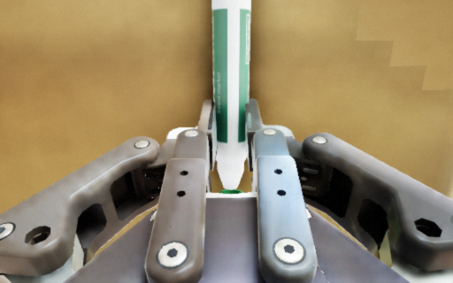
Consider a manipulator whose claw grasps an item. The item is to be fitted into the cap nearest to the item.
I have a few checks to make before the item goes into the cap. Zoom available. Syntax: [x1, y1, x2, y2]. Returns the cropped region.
[180, 100, 310, 230]
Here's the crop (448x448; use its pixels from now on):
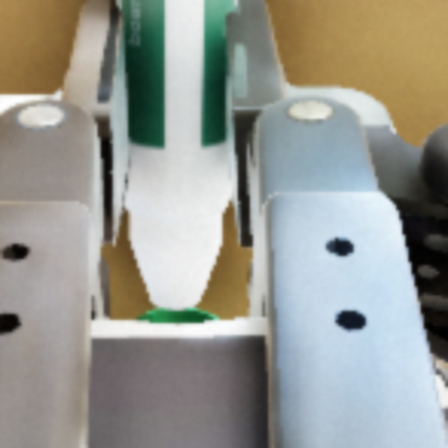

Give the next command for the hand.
It's lined up and straight, so guide it straight in.

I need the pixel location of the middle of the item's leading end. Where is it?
[175, 297]

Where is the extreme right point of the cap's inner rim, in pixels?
[223, 330]

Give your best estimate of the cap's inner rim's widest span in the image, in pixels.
89

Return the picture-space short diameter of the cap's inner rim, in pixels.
44

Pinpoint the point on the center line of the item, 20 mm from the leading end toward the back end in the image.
[176, 182]

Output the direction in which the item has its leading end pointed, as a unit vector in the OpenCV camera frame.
[0.00, 0.95, 0.31]

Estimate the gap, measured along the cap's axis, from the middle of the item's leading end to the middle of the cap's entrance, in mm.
6

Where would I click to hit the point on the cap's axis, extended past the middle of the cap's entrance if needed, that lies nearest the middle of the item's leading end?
[178, 298]

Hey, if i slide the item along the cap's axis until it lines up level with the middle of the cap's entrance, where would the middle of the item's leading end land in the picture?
[175, 329]
